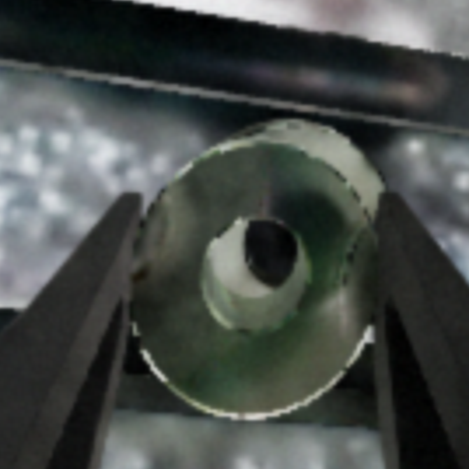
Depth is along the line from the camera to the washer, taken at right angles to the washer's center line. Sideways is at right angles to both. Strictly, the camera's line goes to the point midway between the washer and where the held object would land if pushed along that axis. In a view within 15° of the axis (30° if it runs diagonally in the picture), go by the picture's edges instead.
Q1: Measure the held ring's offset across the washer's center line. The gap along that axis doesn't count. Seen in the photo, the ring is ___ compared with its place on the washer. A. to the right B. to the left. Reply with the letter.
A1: B

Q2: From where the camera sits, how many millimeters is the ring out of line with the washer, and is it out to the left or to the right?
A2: 6.7 mm, to the left

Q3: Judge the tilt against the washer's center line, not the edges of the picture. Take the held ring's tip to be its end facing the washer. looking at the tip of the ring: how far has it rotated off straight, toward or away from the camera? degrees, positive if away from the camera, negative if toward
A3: +9.7°

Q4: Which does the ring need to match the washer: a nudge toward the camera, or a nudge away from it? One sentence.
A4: It needs a nudge away from the camera.
